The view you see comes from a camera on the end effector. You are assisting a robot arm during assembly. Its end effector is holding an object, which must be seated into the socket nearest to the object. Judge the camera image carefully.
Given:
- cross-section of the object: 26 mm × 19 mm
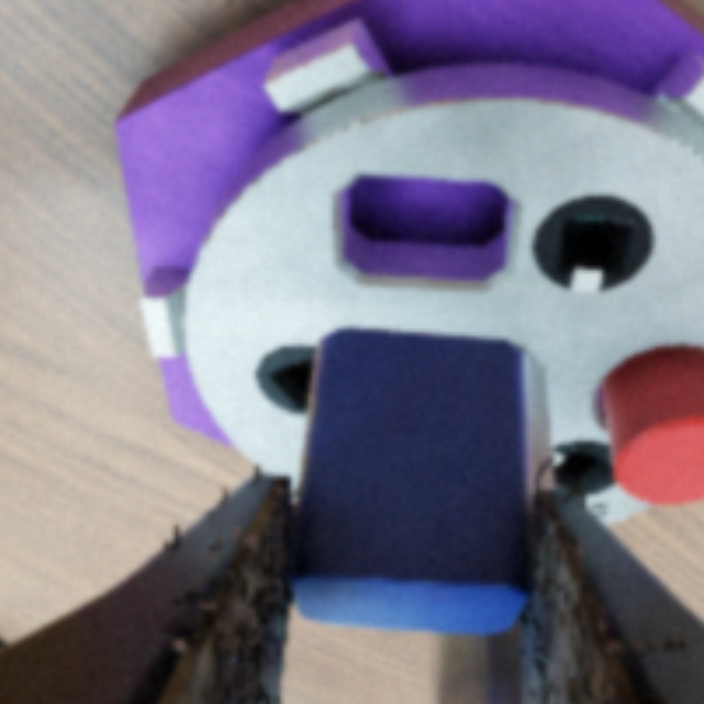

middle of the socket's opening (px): [425, 235]
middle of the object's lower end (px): [420, 370]
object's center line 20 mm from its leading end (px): [412, 513]
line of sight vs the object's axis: 57°
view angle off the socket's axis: 38°
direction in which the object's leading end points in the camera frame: [0.02, -0.77, 0.64]
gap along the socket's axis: 33 mm
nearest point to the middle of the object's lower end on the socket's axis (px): [416, 389]
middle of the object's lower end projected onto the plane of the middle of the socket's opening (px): [428, 217]
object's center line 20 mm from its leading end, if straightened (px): [413, 498]
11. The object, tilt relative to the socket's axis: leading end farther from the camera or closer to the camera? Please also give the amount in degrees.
10° closer
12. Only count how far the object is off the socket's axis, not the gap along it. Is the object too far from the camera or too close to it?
Too close to the camera, by 4 mm.
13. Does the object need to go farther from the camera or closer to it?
Farther from the camera, by 4 mm.
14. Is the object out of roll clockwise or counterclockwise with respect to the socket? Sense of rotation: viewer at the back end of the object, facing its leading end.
clockwise
